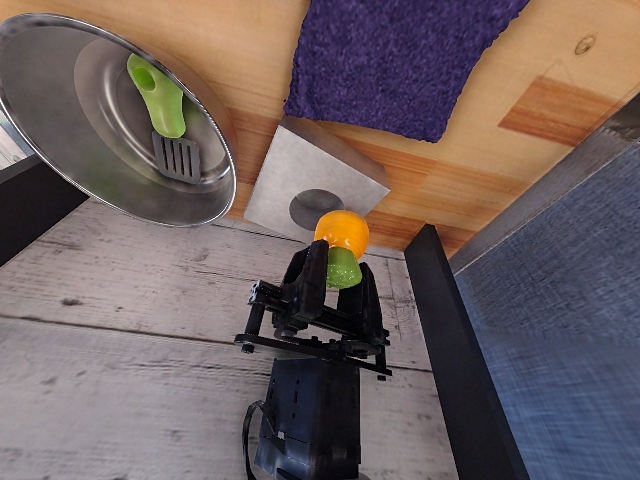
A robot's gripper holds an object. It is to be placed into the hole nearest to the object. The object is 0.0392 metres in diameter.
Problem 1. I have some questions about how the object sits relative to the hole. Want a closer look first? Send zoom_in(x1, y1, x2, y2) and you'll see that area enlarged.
zoom_in(270, 140, 450, 320)
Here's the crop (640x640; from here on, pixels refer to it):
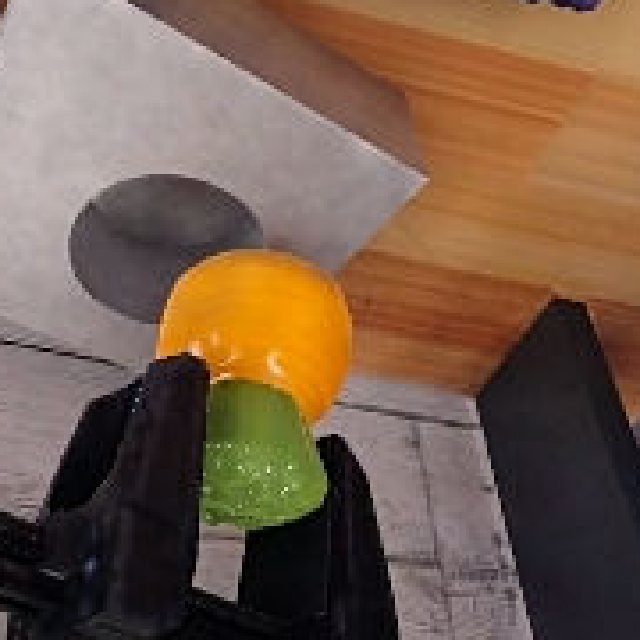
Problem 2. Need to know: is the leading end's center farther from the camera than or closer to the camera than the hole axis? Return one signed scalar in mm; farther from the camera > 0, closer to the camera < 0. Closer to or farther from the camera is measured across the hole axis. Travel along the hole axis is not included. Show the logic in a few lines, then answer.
Leading end at [257, 303], hole at [166, 256]
Gap along the axis ≈ 9.5 mm
Pushed straight in, it lands at [256, 274]
Its miss has a component of 14.0 px farther from the camera
Scale that way ≈ 3.39 px/mm
Offset = 14.0 / 3.39 = 4.1 mm
Answer: 4.1
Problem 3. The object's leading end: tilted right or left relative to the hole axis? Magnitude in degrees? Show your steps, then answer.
Leading end at [257, 303]
50 mm back along its center line: [238, 516]
If it were straight, that would be at [260, 505]
The difference has a component of 20.9 px left
At about 5.73 px/mm, that's 20.9 / 5.73 = 3.6 mm
Its back end leans asin(3.6 / 50) = 4° that way, so its leading end points right
Answer: Right, 4°
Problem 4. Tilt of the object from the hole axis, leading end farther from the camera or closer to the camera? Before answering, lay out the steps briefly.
Leading end at [257, 303]
50 mm back along its center line: [238, 516]
If it were straight, that would be at [260, 505]
The difference has a component of 13.8 px farther from the camera
At about 2.97 px/mm, that's 13.8 / 2.97 = 4.6 mm
Its back end leans asin(4.6 / 50) = 5° that way, so its leading end points closer to the camera
Answer: Closer
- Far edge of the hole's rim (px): [167, 326]
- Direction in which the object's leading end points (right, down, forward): [0.13, -0.80, 0.59]
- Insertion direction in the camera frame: [0.06, -0.74, 0.67]
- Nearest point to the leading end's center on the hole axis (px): [163, 286]
